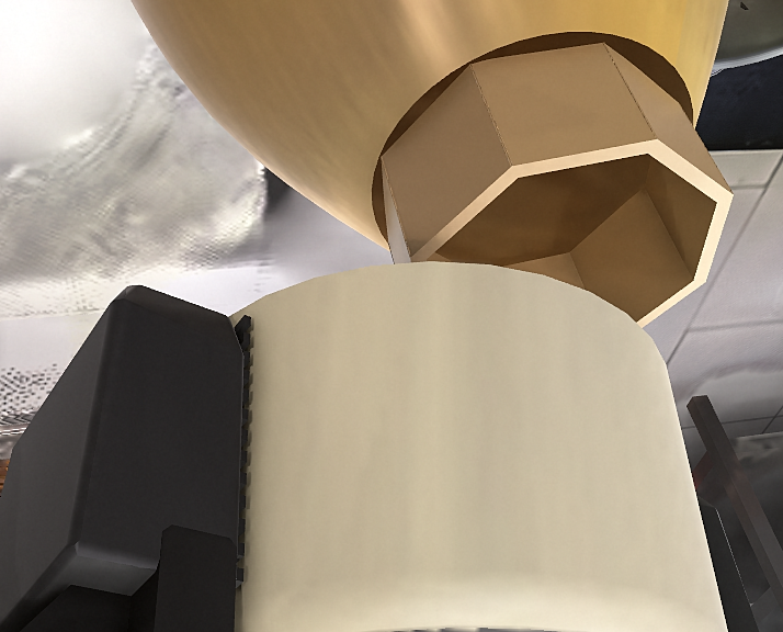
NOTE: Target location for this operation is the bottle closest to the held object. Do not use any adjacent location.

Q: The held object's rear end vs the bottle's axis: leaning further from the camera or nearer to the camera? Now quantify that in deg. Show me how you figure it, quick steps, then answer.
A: If it were straight, the held object would be seen about 59° from end-on
It's seen about 57° from end-on
Its rear end leans 59 - 57 = 2° nearer to the camera, so its leading end points further from the camera
=> Nearer, 2°
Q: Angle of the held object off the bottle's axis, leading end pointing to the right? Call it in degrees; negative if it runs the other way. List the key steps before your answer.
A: Leading end at (421, 407)
10 mm back along its center line: (427, 528)
If it were straight, that would be at (452, 525)
The difference has a component of 24.5 px to the left
At about 14.14 px/mm, that's 24.5 / 14.14 = 1.7 mm
Its rear end leans asin(1.7 / 10) = 10° that way, so its leading end points to the right
=> 10
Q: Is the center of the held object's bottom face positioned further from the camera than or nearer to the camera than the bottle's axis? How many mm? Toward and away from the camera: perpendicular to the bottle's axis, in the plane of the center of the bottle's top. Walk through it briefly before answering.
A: Leading end at (421, 407), bottle at (569, 271)
Gap along the axis ≈ 14.2 mm
Pushed straight on, it lands at (384, 269)
Its miss has a component of 61.7 px nearer to the camera
Scale that way ≈ 6.99 px/mm
Offset = 61.7 / 6.99 = 8.8 mm
=> Nearer, 8.8 mm
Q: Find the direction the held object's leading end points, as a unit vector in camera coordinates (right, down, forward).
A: [-0.04, -0.79, 0.62]
